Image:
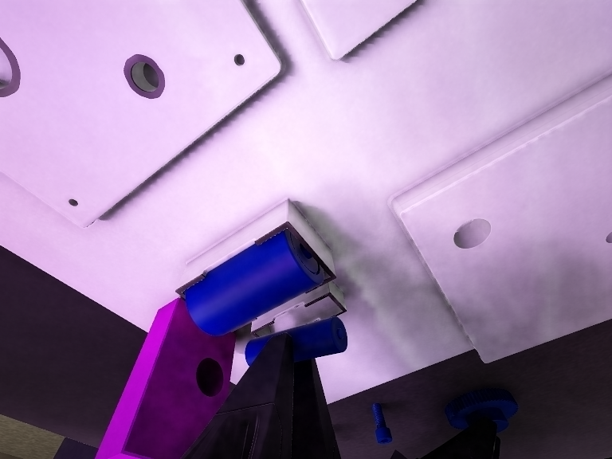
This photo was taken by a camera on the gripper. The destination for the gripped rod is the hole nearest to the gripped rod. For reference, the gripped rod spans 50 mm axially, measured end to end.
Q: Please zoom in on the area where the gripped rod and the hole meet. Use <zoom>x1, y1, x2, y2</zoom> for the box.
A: <zoom>140, 249, 350, 459</zoom>
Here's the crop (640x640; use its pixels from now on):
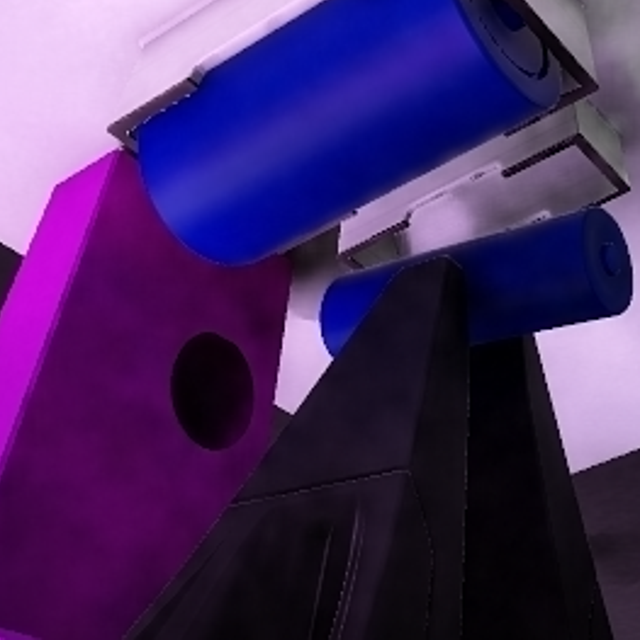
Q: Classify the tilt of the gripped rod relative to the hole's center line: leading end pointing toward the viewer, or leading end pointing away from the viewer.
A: Away
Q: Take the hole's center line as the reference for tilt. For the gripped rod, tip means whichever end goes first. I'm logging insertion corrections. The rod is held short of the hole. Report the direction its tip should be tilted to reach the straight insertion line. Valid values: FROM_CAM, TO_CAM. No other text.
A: TO_CAM
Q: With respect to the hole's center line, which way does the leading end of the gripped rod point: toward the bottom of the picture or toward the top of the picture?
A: Up
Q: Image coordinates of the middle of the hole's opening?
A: (214, 388)
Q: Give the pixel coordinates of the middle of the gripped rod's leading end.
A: (348, 320)
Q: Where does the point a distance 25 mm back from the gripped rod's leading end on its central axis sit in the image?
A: (469, 292)
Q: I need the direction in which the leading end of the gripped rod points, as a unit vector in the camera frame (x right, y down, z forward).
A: [-0.81, 0.37, 0.44]
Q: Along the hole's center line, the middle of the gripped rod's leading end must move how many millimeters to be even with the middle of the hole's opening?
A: 30 mm
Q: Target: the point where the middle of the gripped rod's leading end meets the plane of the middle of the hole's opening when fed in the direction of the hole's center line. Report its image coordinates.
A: (214, 385)
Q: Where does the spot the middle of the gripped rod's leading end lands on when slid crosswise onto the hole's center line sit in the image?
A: (348, 324)
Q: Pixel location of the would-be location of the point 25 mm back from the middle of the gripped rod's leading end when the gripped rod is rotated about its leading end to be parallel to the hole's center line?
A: (471, 261)
